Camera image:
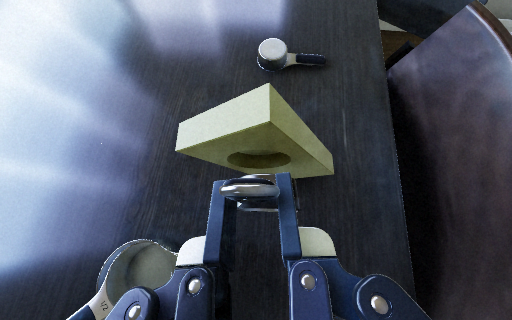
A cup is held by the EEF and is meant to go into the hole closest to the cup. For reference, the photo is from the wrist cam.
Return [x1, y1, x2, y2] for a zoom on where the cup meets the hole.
[190, 120, 340, 270]
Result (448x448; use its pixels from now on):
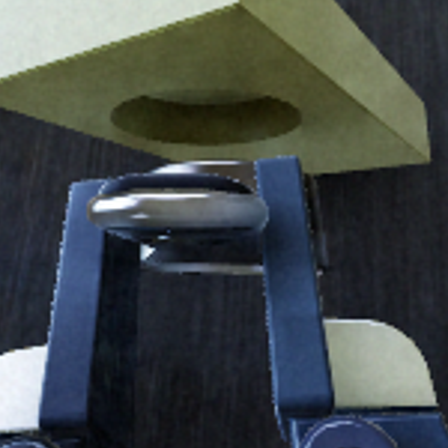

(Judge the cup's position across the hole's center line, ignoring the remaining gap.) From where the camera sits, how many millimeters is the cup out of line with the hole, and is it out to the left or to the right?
6 mm, to the right

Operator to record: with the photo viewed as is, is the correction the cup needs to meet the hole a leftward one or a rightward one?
Leftward

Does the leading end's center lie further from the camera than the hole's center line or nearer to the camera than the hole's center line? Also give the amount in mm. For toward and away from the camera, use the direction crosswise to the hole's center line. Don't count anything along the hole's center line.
Hard to tell from this view: somewhere between 8 mm nearer and 6 mm further. A closer look or another angle would help.

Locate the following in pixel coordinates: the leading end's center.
[223, 179]

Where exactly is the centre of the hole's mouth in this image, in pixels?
[206, 121]

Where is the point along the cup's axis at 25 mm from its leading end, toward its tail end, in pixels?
[222, 261]

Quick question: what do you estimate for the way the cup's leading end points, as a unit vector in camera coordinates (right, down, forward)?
[0.02, -0.95, 0.31]

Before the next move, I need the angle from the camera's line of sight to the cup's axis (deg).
78 degrees

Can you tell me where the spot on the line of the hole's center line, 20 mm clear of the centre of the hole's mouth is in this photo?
[205, 181]

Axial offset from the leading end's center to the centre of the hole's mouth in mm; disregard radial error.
20 mm

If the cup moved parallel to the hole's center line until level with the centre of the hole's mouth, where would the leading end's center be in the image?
[222, 118]
